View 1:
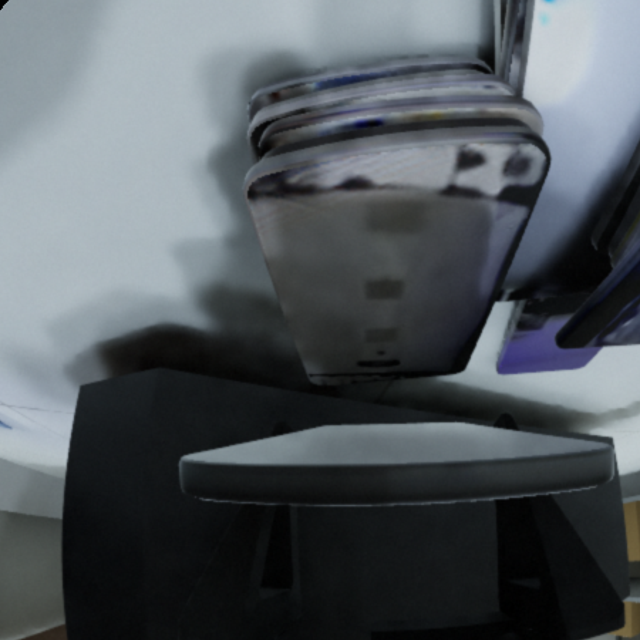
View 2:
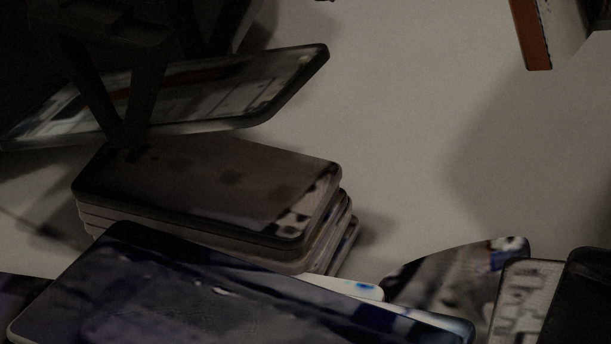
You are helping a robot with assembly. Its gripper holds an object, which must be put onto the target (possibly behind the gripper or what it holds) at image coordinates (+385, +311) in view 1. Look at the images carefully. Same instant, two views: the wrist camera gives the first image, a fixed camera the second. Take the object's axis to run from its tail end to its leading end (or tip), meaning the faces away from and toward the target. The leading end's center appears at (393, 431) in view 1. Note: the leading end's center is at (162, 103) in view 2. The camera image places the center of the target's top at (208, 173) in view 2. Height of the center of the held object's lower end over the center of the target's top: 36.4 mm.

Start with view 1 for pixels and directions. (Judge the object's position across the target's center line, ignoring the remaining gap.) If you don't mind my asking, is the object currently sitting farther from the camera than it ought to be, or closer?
farther
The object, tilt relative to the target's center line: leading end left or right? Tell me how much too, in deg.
1° right
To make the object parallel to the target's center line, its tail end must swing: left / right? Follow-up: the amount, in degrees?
1° right
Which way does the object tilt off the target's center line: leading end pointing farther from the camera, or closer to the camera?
closer
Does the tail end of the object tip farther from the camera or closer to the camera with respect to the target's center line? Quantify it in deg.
17° farther
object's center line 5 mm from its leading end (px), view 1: (394, 445)
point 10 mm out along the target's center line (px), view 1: (385, 337)
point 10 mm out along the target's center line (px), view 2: (206, 155)
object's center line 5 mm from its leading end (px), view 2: (158, 94)
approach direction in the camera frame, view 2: [0.07, 0.84, 0.54]
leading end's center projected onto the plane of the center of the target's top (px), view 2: (170, 166)
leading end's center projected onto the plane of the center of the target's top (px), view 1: (389, 339)
